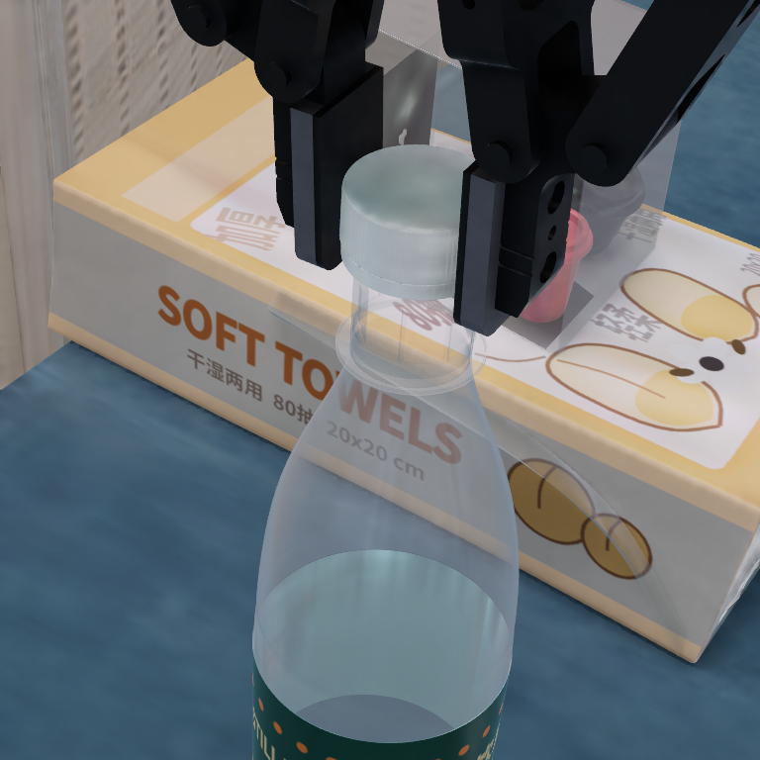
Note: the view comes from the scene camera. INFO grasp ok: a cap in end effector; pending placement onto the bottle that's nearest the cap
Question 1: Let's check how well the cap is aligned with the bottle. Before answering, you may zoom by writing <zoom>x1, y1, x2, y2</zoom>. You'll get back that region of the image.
<zoom>290, 110, 500, 320</zoom>
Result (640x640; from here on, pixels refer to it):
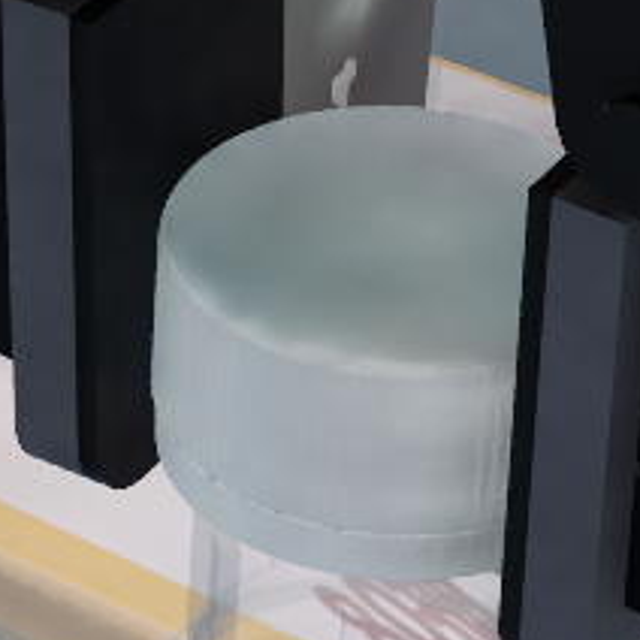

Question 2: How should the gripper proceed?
Move the cap 0.0024 m towards the camera. Then push it straight on.
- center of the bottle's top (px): (390, 501)
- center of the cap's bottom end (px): (389, 443)
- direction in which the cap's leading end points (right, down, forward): [-0.05, 0.77, 0.63]
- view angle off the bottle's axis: 55.3°
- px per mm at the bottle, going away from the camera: 8.8
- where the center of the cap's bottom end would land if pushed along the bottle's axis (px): (386, 480)
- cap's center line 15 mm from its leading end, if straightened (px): (407, 247)
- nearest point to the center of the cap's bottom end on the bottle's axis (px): (394, 464)
